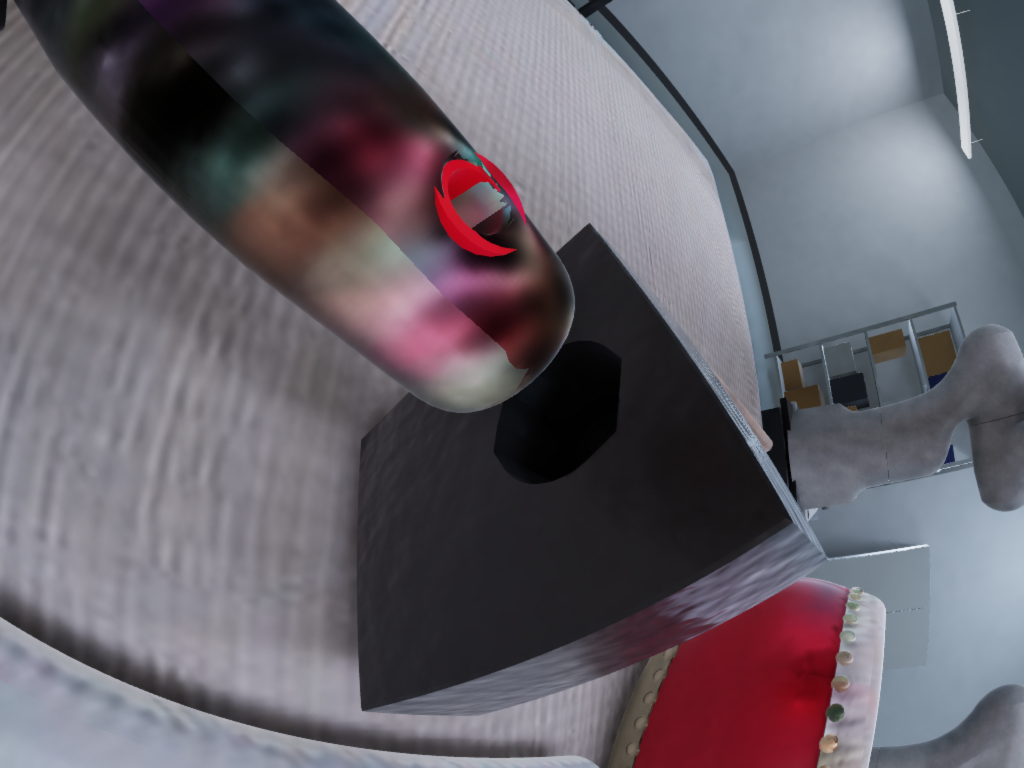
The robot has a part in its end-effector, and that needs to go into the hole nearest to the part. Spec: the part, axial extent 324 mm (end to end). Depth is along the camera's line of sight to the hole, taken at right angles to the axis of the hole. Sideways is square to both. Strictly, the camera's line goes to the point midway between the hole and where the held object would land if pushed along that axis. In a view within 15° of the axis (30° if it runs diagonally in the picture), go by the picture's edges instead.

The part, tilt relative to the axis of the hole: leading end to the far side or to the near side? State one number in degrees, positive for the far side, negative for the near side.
-9
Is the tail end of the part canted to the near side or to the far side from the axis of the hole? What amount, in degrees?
9° to the far side
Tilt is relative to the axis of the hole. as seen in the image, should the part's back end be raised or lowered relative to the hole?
it should be lowered.
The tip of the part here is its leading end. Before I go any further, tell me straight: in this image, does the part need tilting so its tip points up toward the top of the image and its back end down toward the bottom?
Yes
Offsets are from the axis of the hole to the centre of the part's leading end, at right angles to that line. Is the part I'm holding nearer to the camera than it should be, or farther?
It's nearer than it should be.
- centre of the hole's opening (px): (553, 408)
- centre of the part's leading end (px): (526, 357)
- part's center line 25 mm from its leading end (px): (390, 235)
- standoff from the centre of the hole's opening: 0.0186 m
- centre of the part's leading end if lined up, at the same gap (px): (479, 360)
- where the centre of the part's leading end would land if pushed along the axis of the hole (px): (601, 411)
